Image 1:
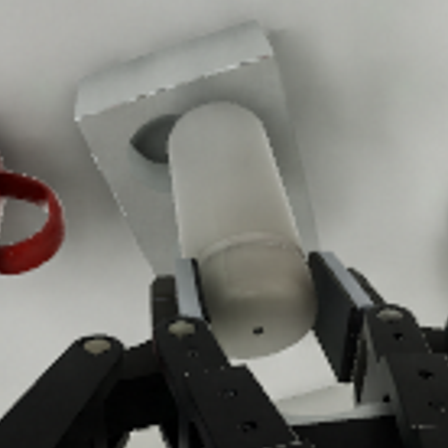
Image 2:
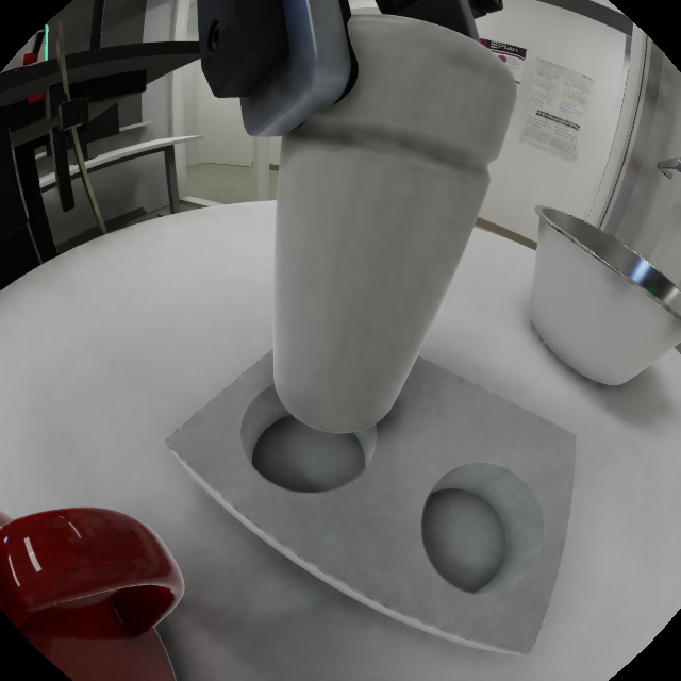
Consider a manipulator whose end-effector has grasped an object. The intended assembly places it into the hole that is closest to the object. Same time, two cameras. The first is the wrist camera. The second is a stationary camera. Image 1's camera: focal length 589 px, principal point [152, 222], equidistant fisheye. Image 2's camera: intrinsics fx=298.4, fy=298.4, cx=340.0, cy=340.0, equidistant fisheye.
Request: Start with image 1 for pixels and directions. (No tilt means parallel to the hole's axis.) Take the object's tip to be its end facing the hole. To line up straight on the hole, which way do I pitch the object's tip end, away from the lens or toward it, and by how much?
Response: Away from the lens, 4°
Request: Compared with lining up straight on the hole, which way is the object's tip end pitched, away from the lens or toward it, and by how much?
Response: Toward the lens, 4°
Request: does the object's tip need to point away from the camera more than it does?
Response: yes
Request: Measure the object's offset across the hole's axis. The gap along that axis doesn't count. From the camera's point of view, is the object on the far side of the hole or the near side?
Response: The near side
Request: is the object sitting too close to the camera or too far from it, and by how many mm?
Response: too close to the camera, 5.1 mm
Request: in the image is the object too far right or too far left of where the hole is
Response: too far right
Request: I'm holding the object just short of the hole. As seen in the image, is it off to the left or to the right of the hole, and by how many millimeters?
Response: To the right, 16.3 mm
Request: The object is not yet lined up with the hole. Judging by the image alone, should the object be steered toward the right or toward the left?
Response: Toward the left
